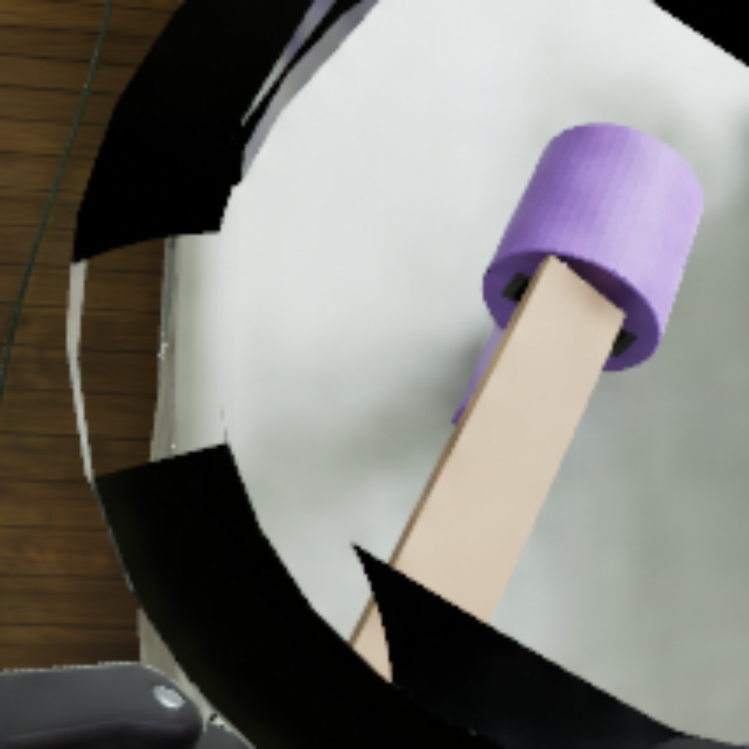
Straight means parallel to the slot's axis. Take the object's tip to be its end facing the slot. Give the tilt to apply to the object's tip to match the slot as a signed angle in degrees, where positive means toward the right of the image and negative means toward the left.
-3°
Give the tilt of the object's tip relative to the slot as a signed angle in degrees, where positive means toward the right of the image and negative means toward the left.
+3°
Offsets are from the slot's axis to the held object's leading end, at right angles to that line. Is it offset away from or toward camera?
Toward
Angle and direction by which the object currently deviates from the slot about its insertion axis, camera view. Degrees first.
12° clockwise
